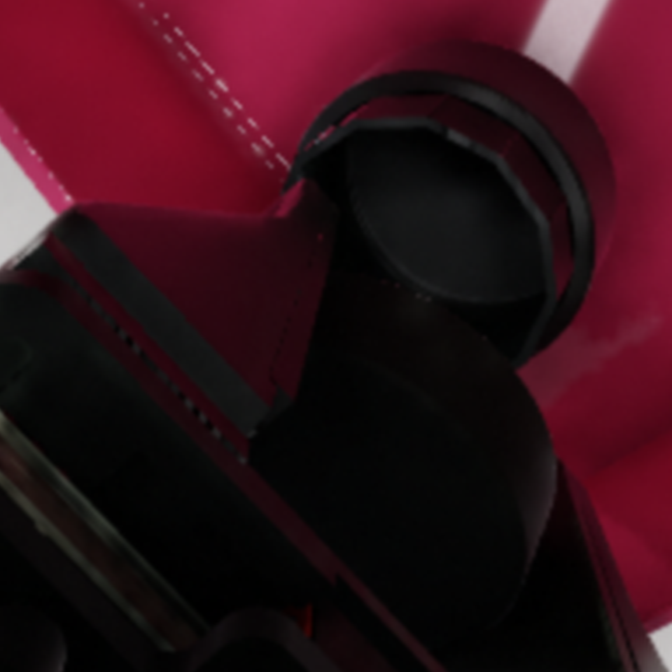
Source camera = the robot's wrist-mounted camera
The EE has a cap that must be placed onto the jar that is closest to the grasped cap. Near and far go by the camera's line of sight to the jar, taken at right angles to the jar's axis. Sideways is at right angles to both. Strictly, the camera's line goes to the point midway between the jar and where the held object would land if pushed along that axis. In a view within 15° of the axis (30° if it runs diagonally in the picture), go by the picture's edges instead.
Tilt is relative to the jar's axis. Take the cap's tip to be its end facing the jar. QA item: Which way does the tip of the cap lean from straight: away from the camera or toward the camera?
The tip leans 11.9° toward the camera.

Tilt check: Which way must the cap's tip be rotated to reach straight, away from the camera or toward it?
The tip must be rotated 11.9° away from the camera.

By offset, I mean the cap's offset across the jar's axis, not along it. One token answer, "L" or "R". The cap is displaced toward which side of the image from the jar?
R

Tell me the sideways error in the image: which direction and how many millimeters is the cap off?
Right, 8.7 mm

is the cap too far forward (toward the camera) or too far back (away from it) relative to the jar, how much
too far back, 10.3 mm

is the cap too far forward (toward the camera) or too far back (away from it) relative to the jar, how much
too far back, 10.3 mm

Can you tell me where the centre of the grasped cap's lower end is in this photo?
(374, 424)

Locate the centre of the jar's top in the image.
(409, 259)

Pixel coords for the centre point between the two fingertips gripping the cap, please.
(357, 406)

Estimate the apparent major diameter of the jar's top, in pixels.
305 px

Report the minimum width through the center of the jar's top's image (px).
259 px

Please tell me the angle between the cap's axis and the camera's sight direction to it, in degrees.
50.4°

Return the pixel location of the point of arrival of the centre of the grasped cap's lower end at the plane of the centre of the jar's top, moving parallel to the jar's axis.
(422, 352)

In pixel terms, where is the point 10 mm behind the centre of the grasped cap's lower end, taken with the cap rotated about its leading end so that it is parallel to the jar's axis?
(343, 471)
